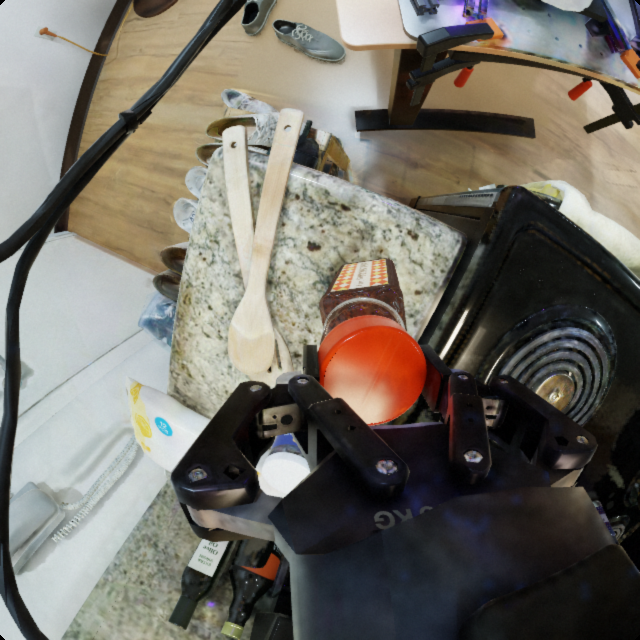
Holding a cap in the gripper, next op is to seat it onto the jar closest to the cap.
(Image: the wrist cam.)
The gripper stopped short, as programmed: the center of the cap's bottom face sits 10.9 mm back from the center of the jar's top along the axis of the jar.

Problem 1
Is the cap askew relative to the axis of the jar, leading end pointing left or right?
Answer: left

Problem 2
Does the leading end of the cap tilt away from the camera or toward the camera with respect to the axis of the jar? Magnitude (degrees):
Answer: away, 7°

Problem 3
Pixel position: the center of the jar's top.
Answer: (362, 352)

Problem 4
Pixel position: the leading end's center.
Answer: (366, 363)

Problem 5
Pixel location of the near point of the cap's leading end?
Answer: (370, 313)

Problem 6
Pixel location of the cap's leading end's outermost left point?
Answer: (315, 362)

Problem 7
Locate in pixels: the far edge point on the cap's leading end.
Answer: (362, 407)

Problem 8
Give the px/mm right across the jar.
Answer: 1.7

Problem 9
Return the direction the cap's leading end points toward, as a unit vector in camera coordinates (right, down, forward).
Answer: [-0.06, -0.26, 0.96]

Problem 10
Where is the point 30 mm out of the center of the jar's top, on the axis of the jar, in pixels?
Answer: (358, 379)

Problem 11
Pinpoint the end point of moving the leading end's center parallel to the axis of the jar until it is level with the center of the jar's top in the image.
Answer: (367, 354)
